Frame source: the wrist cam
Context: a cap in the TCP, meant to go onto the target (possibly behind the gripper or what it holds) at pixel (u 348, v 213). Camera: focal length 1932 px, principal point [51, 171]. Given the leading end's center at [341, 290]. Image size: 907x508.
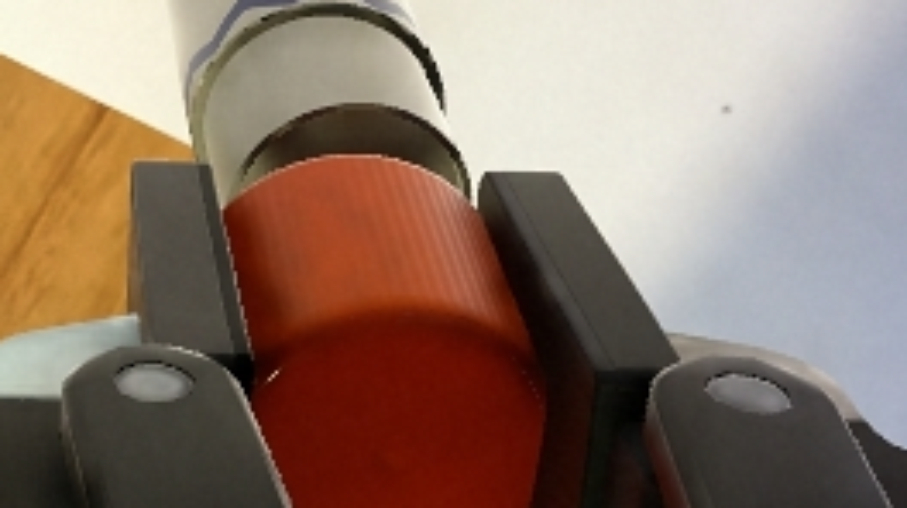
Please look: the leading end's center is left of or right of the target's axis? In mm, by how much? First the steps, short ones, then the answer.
Leading end at [341, 290], target at [348, 213]
Gap along the axis ≈ 16.2 mm
Pushed straight on, it lands at [313, 198]
Its miss has a component of 29.2 px left
Scale that way ≈ 10.69 px/mm
Offset = 29.2 / 10.69 = 2.7 mm
=> left, 2.7 mm

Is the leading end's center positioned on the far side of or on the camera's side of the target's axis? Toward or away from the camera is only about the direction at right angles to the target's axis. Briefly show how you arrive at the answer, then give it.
Leading end at [341, 290], target at [348, 213]
Gap along the axis ≈ 16.2 mm
Pushed straight on, it lands at [313, 198]
Its miss has a component of 25.0 px towards the camera
Scale that way ≈ 9.05 px/mm
Offset = 25.0 / 9.05 = 2.8 mm
=> camera's side

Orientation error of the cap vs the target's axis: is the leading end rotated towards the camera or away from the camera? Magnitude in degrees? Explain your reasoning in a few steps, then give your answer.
Leading end at [341, 290]
20 mm back along its center line: [378, 426]
If it were straight, that would be at [382, 428]
The difference has a component of 3.4 px towards the camera
At about 10.3 px/mm, that's 3.4 / 10.3 = 0.3 mm
Its back end leans asin(0.3 / 20) = 1° that way, so its leading end points away from the camera
=> away, 1 degree
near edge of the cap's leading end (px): [299, 160]
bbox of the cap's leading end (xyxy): [185, 152, 497, 418]
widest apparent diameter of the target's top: 252 px
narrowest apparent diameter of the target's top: 210 px
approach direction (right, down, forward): [-0.03, -0.48, 0.88]
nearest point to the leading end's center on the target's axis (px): [379, 306]
